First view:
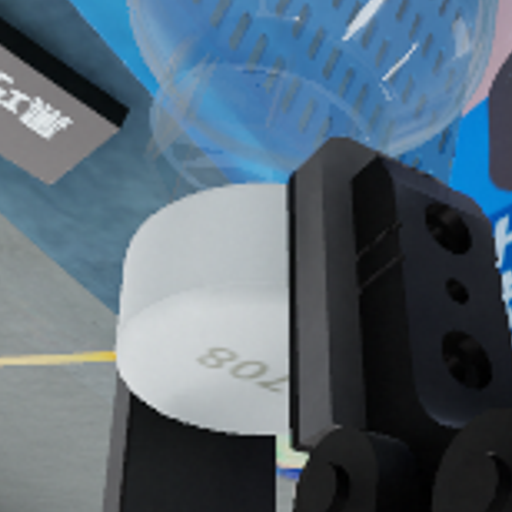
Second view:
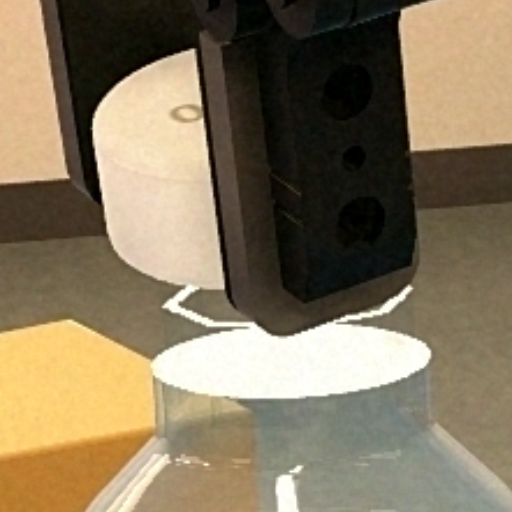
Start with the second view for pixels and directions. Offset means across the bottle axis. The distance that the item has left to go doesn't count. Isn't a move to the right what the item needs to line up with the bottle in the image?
Yes
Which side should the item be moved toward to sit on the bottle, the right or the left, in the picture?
right
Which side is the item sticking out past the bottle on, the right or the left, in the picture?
left
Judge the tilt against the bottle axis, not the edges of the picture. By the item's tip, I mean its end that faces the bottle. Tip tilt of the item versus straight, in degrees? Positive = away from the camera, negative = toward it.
+14°
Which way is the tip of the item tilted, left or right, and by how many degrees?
Right, 4 degrees
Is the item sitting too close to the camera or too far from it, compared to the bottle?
Too close
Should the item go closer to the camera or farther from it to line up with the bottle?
Farther
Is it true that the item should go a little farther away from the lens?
Yes
